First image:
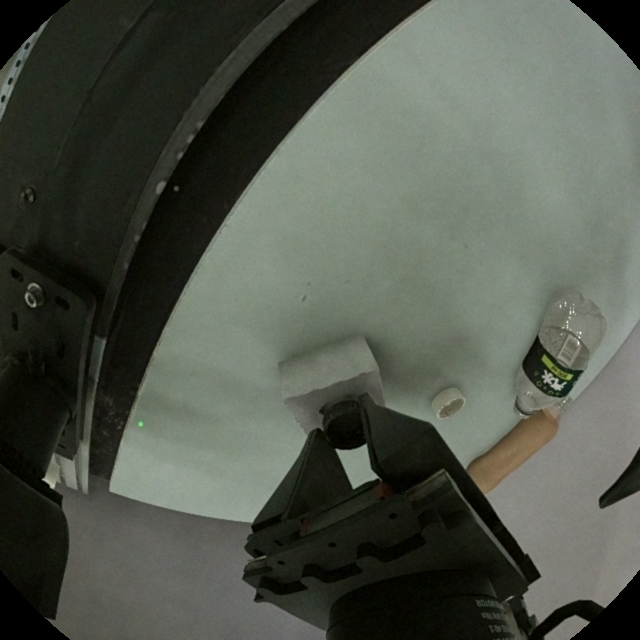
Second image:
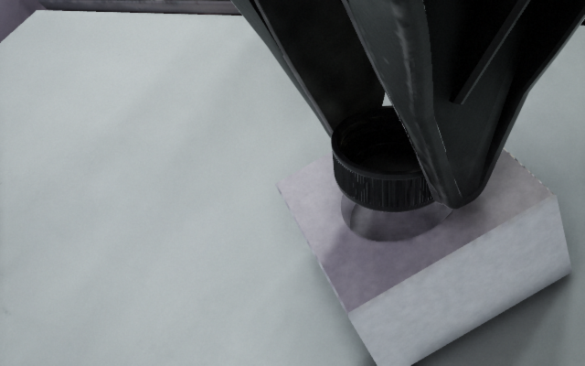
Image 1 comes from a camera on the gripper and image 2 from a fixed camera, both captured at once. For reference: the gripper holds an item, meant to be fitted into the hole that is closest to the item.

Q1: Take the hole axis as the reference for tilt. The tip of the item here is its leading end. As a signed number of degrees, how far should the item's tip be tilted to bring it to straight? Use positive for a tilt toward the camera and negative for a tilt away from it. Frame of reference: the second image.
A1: -4°
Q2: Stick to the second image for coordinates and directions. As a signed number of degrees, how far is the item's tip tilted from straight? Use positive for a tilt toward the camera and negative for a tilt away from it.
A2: +4°
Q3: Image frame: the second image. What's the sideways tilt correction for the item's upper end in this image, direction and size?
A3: Left, 18°
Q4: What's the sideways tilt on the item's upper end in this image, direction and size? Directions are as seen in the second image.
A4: Right, 18°
